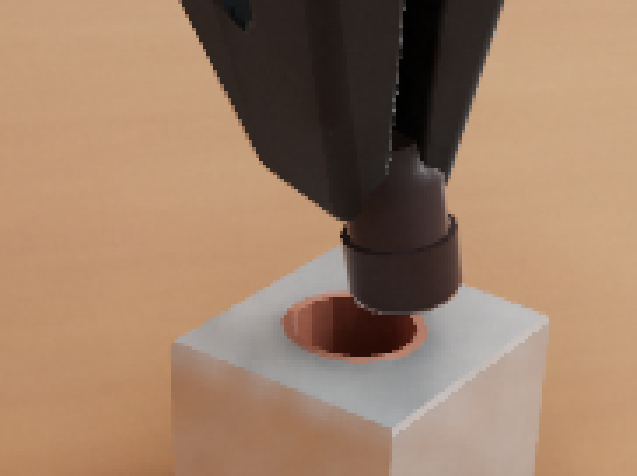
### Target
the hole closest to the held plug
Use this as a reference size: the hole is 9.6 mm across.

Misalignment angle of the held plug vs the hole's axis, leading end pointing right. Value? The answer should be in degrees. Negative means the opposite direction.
+10

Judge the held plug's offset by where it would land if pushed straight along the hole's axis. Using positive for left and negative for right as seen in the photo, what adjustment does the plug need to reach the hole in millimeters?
+4.0 mm

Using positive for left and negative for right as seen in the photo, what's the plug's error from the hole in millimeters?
-4.0 mm
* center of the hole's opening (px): (355, 326)
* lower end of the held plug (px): (407, 294)
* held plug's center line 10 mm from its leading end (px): (391, 176)
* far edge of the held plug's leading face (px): (408, 267)
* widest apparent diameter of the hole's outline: 122 px
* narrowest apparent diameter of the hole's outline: 59 px
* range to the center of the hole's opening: 15.7 cm
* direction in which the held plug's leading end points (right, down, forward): [0.04, 0.79, 0.61]
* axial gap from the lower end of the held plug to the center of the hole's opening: 3.3 mm
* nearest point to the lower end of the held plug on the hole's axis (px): (356, 288)
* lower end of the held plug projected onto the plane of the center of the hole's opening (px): (405, 331)
